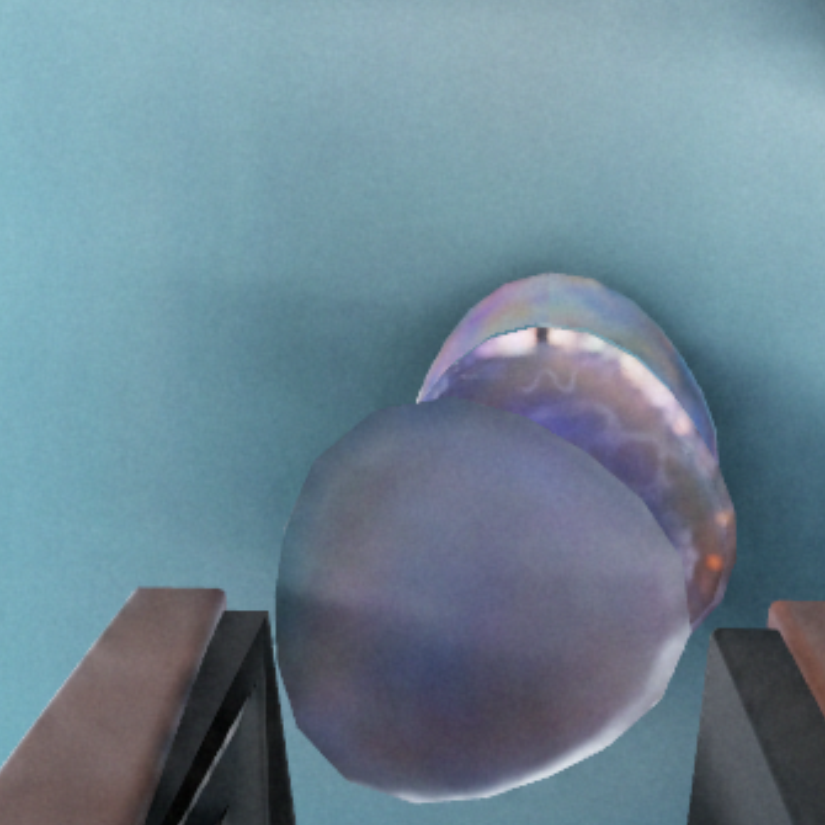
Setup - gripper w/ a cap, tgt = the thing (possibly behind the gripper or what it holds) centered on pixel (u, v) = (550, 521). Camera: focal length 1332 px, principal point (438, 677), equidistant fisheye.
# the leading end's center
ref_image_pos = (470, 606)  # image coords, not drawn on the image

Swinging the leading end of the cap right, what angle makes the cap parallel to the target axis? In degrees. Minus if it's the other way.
5
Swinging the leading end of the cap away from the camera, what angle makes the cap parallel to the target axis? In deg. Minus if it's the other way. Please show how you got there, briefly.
If it were straight, the cap would be seen about 24° from end-on
It's seen about 17° from end-on
Its back end leans 24 - 17 = 7° towards the camera, so its leading end points away from the camera
Final answer: -7
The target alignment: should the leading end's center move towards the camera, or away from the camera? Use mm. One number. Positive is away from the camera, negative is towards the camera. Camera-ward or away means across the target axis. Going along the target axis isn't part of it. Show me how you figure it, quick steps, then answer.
Leading end at (470, 606), target at (550, 521)
Gap along the axis ≈ 19.6 mm
Pushed straight on, it lands at (499, 482)
Its miss has a component of 30.1 px towards the camera
Scale that way ≈ 15.23 px/mm
Offset = 30.1 / 15.23 = 2.0 mm
Final answer: 2.0
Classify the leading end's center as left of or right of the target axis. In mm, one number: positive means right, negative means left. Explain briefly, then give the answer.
Leading end at (470, 606), target at (550, 521)
Gap along the axis ≈ 19.6 mm
Pushed straight on, it lands at (499, 482)
Its miss has a component of 57.2 px left
Scale that way ≈ 16.13 px/mm
Offset = 57.2 / 16.13 = 3.5 mm
Final answer: -3.5
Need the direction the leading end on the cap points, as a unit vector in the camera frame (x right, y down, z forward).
[0.00, -0.33, 0.94]
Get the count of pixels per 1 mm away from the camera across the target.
15.1
